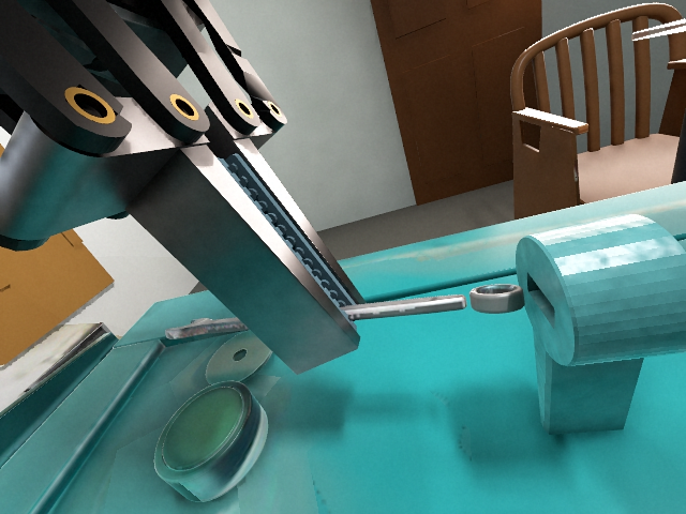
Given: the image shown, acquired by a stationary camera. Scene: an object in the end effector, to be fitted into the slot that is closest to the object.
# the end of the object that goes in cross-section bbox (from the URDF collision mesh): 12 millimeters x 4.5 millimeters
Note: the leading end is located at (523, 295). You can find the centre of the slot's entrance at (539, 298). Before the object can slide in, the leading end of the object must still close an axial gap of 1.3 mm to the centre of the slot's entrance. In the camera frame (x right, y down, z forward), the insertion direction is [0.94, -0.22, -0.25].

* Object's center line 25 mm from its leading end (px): (420, 305)
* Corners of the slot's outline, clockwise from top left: (526, 271), (554, 308), (554, 330), (527, 290)
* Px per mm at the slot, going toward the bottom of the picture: 4.7
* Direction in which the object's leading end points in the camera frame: [0.94, -0.15, -0.31]
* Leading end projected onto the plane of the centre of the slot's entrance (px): (529, 294)
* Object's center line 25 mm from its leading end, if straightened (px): (421, 313)

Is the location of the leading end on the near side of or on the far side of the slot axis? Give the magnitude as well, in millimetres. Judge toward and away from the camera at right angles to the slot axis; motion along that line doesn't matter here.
7 mm to the far side

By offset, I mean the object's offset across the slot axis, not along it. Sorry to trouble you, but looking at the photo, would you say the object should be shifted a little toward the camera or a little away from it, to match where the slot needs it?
toward

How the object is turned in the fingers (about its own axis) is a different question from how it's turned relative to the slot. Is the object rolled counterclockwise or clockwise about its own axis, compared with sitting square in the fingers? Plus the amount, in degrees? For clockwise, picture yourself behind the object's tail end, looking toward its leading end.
18 deg counterclockwise

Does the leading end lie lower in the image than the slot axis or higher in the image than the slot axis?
Higher

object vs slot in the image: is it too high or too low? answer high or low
high

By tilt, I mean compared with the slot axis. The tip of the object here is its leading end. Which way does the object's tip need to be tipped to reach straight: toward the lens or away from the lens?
Away from the lens, by 2°.

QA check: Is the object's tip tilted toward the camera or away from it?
The tip is tilted 2° toward the camera.

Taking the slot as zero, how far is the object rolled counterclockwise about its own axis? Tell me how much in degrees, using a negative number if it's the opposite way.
25

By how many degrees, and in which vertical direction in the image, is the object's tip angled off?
5° down

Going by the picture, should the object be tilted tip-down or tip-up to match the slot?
tip-up
